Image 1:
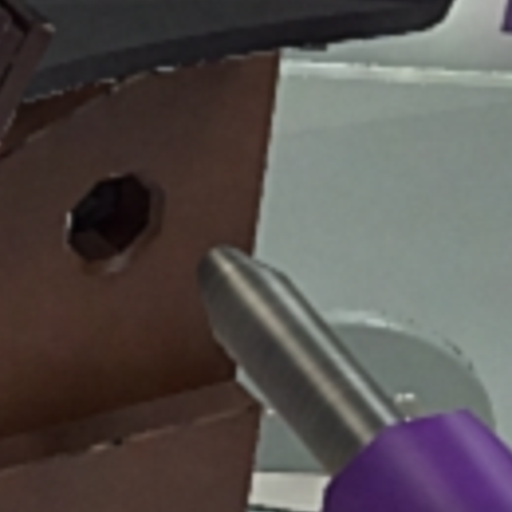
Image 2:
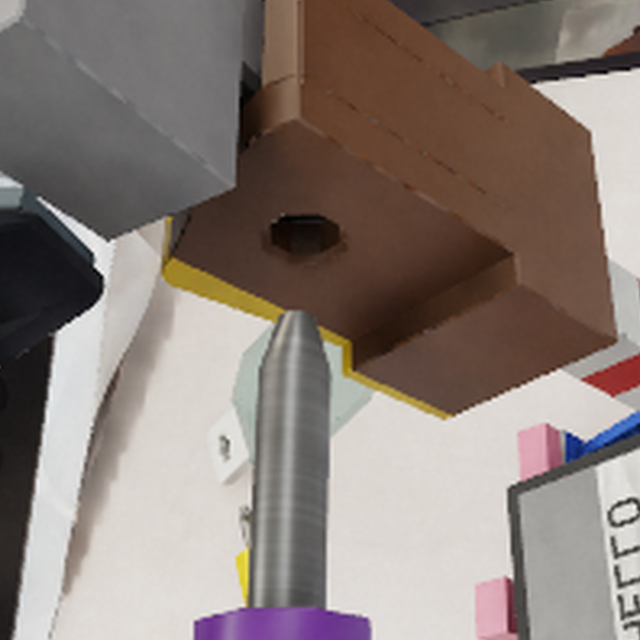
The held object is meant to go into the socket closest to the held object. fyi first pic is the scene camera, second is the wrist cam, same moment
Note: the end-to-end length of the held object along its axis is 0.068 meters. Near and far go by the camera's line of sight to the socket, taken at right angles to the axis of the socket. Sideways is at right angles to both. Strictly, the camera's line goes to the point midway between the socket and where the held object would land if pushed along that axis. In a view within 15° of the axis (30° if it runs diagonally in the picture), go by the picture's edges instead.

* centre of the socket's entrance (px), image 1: (114, 222)
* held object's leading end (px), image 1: (216, 264)
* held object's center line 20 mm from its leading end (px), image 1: (342, 416)
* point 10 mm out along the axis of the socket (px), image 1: (183, 287)
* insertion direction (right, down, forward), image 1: [-0.49, -0.51, 0.71]
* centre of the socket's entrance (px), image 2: (304, 239)
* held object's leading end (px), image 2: (297, 316)
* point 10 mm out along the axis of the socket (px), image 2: (302, 321)
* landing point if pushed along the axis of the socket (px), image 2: (298, 222)
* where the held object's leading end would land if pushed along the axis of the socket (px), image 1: (137, 192)
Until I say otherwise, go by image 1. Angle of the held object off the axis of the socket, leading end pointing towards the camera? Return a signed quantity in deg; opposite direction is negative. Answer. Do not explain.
-1.3
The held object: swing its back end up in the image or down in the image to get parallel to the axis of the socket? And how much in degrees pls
5.6° up
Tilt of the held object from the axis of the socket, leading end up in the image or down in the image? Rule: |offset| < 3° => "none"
up
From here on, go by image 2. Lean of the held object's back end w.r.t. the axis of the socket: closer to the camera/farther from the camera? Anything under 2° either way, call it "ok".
farther
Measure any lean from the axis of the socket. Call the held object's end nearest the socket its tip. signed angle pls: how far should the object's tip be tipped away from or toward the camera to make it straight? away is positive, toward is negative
+5.7°
